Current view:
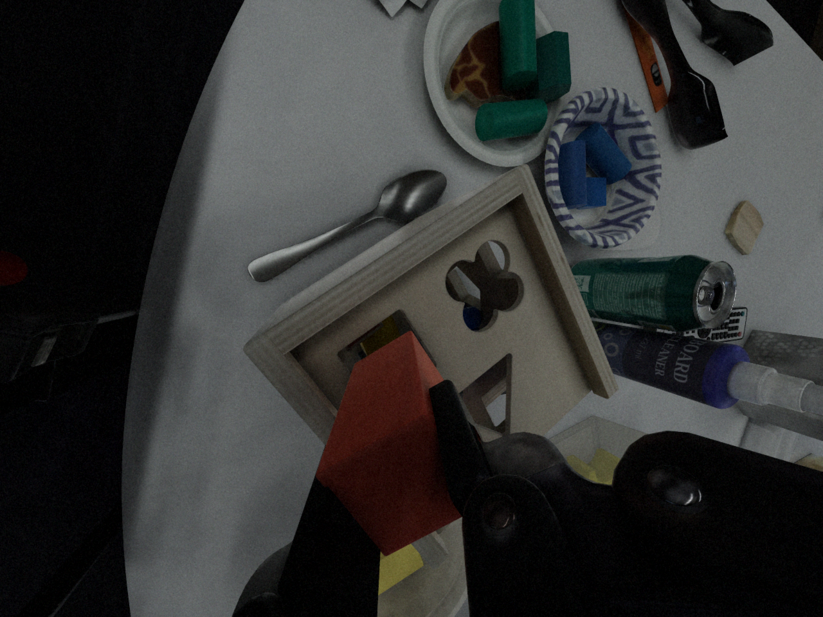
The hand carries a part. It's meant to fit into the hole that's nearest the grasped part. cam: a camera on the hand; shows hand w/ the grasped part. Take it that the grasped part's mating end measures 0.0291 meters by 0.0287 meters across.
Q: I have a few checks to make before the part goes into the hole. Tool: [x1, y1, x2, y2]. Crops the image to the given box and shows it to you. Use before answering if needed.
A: [350, 260, 630, 540]
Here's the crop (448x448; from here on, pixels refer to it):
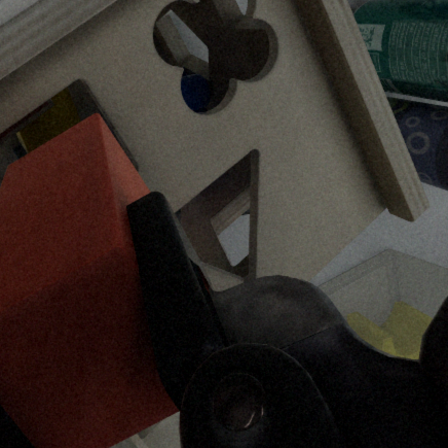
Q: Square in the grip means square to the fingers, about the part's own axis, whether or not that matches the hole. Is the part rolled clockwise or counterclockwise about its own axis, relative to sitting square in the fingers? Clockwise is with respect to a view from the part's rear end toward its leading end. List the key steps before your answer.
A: Across its leading end, its midline runs from (36, 206) to (125, 153)
Square in the fingers, that would run from (35, 205) to (126, 154)
So it's rolled about 2° counterclockwise
=> counterclockwise
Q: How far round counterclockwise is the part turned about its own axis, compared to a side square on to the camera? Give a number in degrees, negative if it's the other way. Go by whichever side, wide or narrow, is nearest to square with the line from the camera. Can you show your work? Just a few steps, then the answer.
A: Across its leading end, its midline runs from (36, 206) to (125, 153)
Square to the camera, that would run from (27, 181) to (133, 179)
So it's rolled about 32° counterclockwise
=> 32
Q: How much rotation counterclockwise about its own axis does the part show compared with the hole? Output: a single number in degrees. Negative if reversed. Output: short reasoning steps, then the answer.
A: Across its leading end, its midline runs from (36, 206) to (125, 153)
Matched to the hole, that would run from (36, 206) to (126, 153)
So it's rolled about 1° counterclockwise
=> 1
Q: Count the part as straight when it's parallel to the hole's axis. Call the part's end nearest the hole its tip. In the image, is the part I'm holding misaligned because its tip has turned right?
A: Yes
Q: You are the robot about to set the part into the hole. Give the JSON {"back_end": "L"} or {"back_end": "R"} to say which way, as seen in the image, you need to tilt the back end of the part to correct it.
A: {"back_end": "R"}
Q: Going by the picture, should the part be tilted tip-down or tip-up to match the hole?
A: tip-down
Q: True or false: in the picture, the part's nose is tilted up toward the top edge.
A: True
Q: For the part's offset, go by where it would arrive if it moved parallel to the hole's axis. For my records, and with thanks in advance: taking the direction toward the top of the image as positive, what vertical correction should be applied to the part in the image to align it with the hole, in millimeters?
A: +3.3 mm
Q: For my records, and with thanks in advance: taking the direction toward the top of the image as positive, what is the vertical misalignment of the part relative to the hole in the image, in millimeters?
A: -3.3 mm
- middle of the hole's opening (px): (64, 160)
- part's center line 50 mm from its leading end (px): (82, 317)
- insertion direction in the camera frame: [-0.33, -0.12, 0.94]
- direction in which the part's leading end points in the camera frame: [-0.05, -0.23, 0.97]
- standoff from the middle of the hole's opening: 7.8 mm
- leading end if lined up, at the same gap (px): (72, 169)
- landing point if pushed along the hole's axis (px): (72, 171)
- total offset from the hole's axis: 4.1 mm
